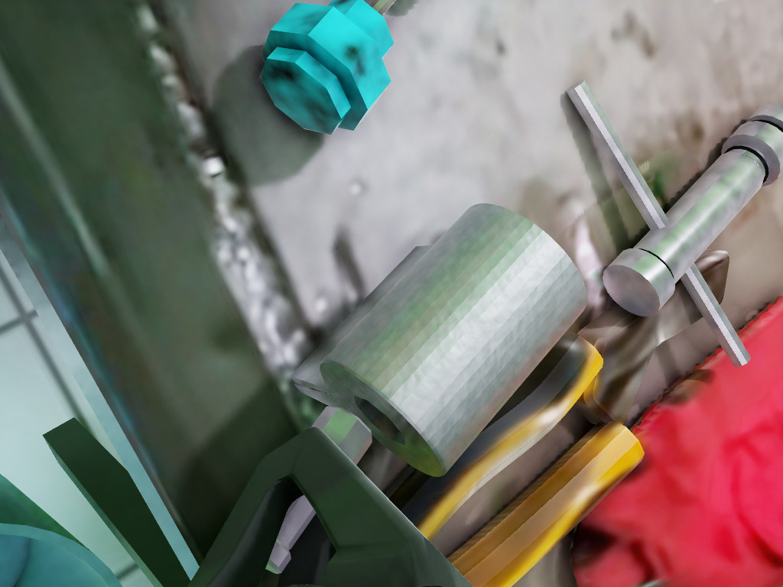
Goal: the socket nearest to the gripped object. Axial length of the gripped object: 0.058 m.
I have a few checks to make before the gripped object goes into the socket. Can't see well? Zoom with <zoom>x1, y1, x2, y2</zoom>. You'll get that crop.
<zoom>240, 350, 450, 560</zoom>
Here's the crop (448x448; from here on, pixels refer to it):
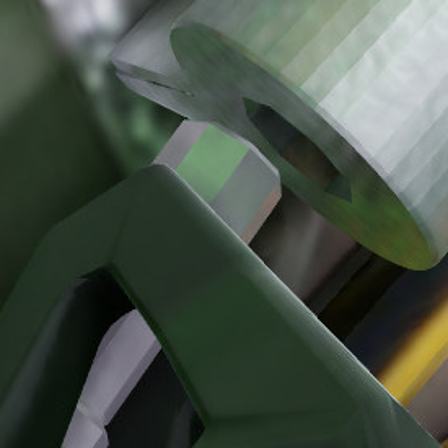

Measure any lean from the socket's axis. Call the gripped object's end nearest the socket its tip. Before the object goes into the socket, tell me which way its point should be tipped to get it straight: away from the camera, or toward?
Toward

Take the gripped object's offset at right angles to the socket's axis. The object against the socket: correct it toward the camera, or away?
toward the camera

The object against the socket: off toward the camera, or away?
away

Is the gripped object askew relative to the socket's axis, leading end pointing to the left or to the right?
Left

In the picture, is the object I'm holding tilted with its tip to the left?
Yes
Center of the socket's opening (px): (297, 150)
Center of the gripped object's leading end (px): (236, 153)
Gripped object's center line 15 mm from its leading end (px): (148, 275)
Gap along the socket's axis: 3 mm
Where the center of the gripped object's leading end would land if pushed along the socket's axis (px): (259, 127)
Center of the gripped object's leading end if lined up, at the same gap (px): (274, 175)
